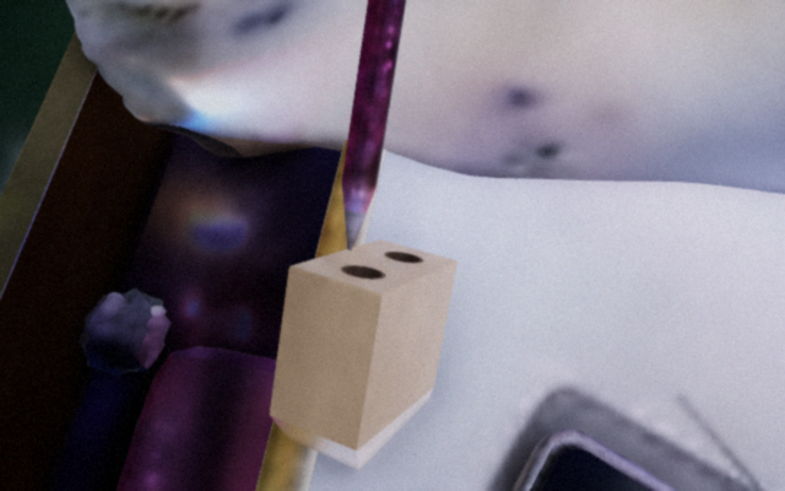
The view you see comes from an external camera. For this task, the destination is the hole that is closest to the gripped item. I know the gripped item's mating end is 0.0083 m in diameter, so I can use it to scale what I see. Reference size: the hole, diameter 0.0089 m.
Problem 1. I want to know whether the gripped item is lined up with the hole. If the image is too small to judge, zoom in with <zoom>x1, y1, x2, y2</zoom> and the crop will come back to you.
<zoom>260, 110, 430, 280</zoom>
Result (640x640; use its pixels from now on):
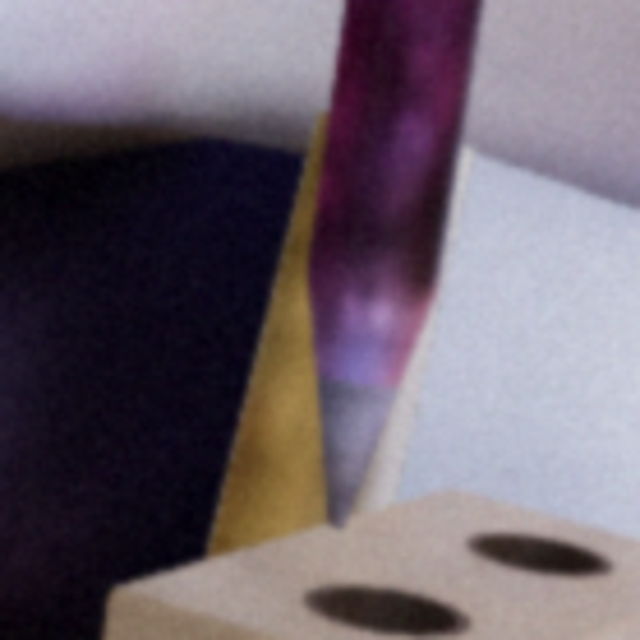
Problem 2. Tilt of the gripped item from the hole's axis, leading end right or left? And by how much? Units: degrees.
0°
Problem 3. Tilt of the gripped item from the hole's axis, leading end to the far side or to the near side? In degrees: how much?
Near side, 6°
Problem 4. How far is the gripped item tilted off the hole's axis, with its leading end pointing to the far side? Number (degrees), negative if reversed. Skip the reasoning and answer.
-6
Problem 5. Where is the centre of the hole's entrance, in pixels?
(387, 610)
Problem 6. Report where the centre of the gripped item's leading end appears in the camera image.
(336, 526)
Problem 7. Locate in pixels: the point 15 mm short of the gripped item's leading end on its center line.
(373, 280)
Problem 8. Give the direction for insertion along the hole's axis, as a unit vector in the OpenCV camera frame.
[-0.16, 0.96, 0.23]
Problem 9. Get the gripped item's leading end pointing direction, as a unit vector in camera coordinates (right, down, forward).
[-0.15, 0.98, 0.13]
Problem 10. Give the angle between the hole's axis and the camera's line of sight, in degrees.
74°
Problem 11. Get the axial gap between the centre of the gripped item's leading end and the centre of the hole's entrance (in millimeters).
4.9 mm
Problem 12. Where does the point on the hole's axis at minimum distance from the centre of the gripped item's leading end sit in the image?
(399, 533)
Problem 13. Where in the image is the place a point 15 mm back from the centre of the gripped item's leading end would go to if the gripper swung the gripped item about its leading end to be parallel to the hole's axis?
(373, 283)
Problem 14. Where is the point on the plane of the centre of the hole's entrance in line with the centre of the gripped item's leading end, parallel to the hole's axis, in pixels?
(324, 604)
